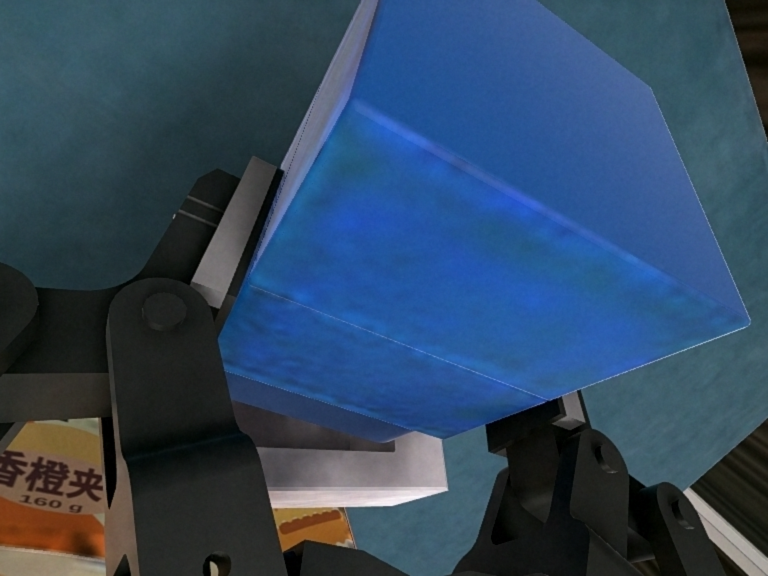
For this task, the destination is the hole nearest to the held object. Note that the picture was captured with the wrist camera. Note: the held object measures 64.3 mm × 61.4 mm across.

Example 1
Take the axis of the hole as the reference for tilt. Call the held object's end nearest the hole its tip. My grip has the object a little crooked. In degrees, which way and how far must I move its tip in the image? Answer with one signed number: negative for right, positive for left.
-1.7°
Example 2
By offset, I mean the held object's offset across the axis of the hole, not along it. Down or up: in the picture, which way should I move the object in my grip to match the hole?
down
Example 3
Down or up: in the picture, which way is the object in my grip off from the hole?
up
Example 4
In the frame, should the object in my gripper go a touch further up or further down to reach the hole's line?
down
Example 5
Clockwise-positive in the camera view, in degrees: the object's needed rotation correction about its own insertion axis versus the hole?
-11.4°
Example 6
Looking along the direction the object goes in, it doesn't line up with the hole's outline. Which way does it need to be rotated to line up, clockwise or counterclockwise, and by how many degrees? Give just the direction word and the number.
counterclockwise 11.4
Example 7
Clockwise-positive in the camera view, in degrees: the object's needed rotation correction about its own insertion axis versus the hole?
-11.4°
